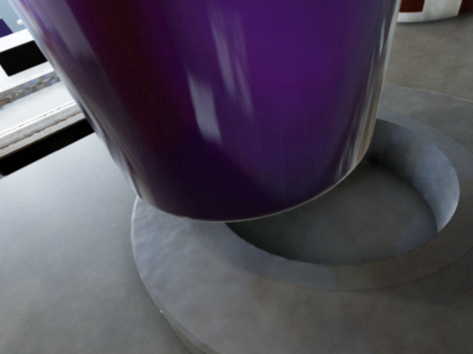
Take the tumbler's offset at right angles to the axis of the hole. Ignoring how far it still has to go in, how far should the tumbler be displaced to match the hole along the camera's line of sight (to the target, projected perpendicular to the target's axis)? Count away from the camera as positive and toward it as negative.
+6.8 mm
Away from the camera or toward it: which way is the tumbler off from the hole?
toward
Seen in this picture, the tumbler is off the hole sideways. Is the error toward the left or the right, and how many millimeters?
Toward the left, 23.0 mm
